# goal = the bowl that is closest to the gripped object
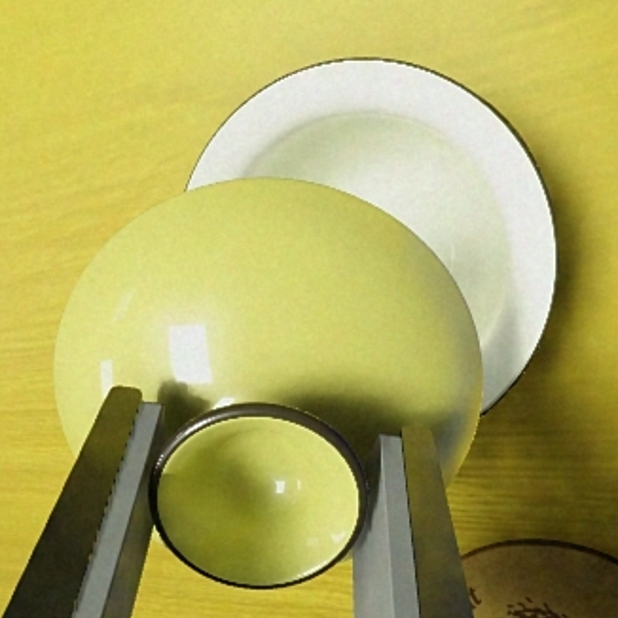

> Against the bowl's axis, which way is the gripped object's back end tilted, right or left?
right

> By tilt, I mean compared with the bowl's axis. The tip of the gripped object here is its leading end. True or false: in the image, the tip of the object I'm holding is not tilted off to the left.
False

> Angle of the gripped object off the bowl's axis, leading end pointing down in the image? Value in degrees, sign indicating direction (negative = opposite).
-1

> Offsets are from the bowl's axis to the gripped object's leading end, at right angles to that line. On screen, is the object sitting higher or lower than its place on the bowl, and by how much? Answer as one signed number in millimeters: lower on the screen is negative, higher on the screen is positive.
-13.9 mm

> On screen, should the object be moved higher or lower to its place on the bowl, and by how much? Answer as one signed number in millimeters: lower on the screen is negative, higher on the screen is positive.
+13.9 mm
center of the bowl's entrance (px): [344, 282]
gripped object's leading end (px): [268, 403]
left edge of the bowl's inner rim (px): [182, 271]
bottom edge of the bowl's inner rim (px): [337, 446]
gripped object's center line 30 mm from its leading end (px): [258, 498]
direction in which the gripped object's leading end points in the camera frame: [0.01, -0.41, 0.91]
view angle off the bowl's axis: 18 deg
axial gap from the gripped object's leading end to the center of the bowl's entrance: 42.4 mm
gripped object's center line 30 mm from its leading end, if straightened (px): [183, 486]
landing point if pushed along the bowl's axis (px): [333, 339]
